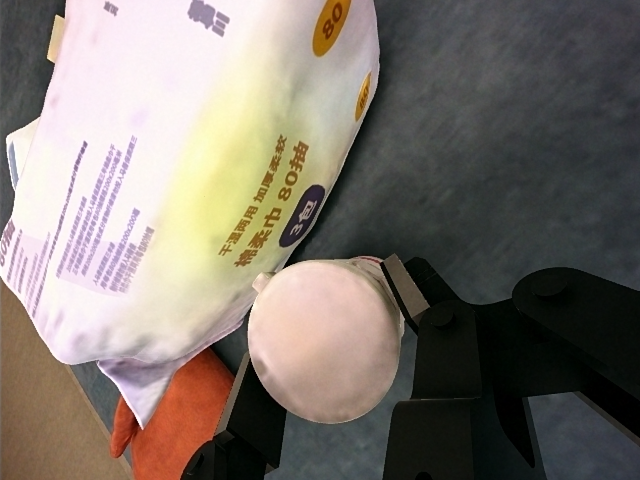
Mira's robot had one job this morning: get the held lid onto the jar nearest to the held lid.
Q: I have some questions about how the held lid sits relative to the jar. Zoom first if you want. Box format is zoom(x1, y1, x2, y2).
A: zoom(200, 190, 450, 440)
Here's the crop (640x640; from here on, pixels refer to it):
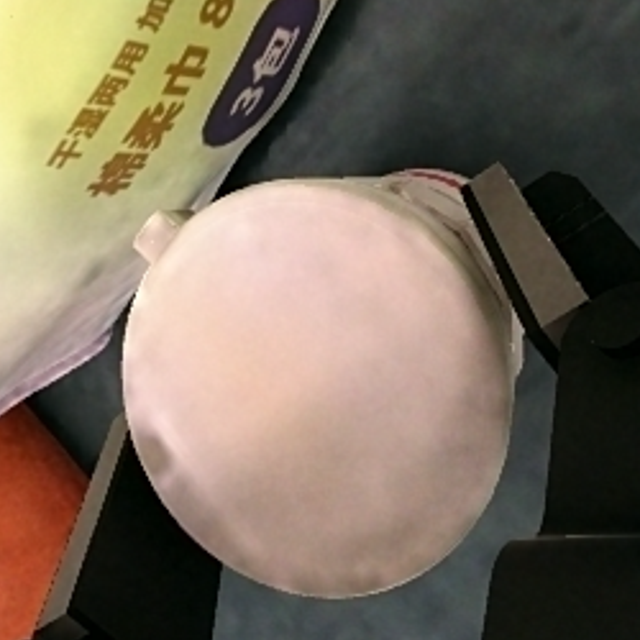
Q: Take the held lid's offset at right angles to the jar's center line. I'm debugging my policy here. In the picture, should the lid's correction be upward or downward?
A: Downward
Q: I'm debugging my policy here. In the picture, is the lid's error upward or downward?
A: Upward
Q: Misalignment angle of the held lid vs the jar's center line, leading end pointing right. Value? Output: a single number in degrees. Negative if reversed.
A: -6.2
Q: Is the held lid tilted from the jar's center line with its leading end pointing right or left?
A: left
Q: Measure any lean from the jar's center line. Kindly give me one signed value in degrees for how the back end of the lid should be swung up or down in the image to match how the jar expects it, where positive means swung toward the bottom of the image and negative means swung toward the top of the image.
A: +6.2°
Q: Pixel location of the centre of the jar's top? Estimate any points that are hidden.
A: (362, 330)
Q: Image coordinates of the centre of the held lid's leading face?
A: (327, 358)
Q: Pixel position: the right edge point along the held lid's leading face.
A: (514, 384)
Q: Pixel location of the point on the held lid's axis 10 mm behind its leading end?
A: (305, 377)
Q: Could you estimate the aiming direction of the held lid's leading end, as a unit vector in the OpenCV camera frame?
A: [0.31, 0.06, 0.95]
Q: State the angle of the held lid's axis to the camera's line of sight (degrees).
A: 21.8
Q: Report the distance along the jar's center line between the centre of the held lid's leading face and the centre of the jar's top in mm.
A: 18.4 mm
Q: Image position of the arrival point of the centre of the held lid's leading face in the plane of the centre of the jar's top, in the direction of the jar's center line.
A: (368, 321)
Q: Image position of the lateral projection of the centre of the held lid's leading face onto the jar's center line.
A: (319, 368)
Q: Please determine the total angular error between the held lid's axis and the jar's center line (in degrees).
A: 8.8
